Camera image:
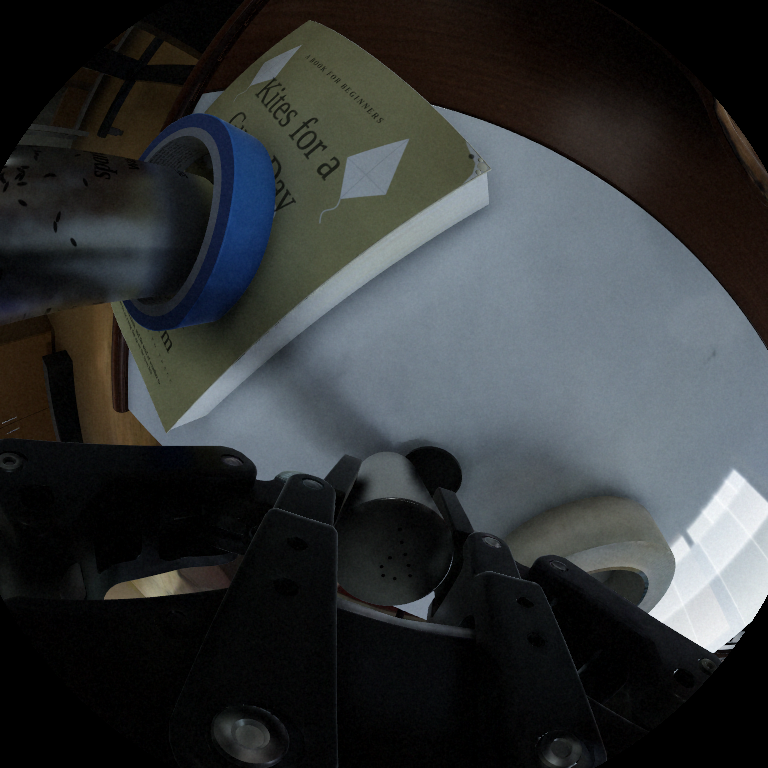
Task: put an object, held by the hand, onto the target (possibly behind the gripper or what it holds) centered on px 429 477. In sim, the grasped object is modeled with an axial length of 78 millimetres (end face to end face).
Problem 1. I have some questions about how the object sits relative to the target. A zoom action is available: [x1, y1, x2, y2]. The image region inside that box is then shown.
[260, 400, 500, 640]
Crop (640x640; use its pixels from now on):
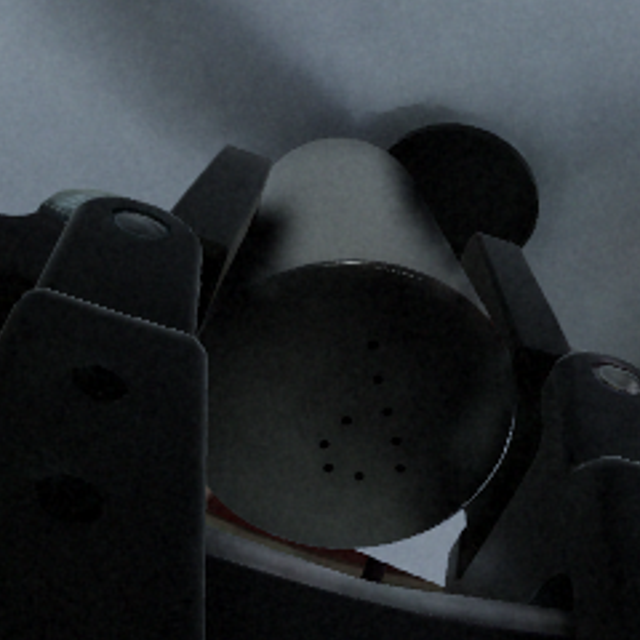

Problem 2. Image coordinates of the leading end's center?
(338, 221)

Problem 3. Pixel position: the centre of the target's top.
(451, 205)

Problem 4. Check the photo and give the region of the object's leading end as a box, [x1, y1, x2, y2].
[252, 137, 423, 301]

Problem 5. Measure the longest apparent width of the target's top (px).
173

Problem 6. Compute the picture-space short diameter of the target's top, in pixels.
143

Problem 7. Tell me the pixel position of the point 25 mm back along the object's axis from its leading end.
(340, 260)

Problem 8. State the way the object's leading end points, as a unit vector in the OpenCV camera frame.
[0.00, 0.08, 1.00]

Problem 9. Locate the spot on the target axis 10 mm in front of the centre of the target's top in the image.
(443, 235)

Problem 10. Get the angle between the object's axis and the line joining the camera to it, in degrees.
14

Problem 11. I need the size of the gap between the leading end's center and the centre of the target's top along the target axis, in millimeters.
9

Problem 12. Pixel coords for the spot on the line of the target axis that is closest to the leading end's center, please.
(444, 232)

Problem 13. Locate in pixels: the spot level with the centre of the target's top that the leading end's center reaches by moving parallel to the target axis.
(350, 196)

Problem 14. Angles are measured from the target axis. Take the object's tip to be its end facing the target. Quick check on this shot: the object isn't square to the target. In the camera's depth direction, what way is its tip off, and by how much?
Away from the camera, 25°

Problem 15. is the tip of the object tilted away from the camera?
yes

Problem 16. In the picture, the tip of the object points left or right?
left

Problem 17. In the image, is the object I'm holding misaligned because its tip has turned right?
No

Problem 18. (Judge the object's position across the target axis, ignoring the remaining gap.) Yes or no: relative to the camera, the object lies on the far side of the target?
Yes
